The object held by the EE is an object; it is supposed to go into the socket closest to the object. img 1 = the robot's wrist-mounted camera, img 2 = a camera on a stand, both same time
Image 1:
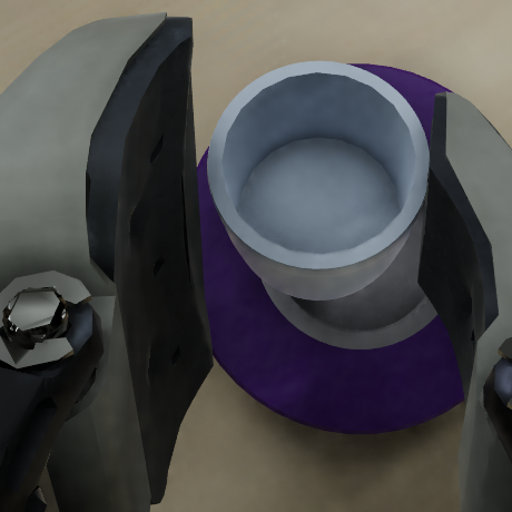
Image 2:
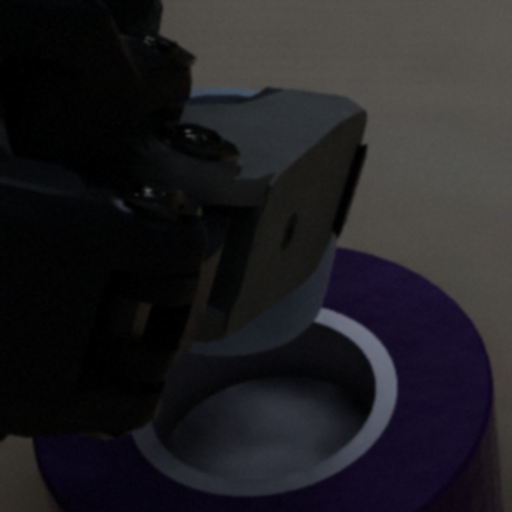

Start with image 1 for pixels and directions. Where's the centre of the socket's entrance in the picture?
(359, 237)

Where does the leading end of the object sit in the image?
(319, 218)

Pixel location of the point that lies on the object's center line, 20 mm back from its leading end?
(319, 166)

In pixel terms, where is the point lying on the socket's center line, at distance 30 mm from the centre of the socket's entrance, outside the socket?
(367, 214)

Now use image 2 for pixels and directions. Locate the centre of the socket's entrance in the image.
(262, 395)

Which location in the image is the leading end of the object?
(222, 303)

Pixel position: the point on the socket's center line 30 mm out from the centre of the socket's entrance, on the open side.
(233, 218)

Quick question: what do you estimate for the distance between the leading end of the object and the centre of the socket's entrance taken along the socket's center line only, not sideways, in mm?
11 mm

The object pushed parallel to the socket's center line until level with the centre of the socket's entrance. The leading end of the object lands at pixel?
(233, 367)

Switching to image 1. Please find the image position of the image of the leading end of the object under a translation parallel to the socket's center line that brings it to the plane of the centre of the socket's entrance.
(319, 227)

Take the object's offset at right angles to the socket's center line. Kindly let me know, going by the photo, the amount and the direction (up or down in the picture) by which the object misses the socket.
Up, 2 mm

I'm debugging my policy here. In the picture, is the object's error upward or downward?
Upward

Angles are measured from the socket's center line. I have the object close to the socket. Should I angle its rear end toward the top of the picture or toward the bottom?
Bottom

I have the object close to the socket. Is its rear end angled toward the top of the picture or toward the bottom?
Top
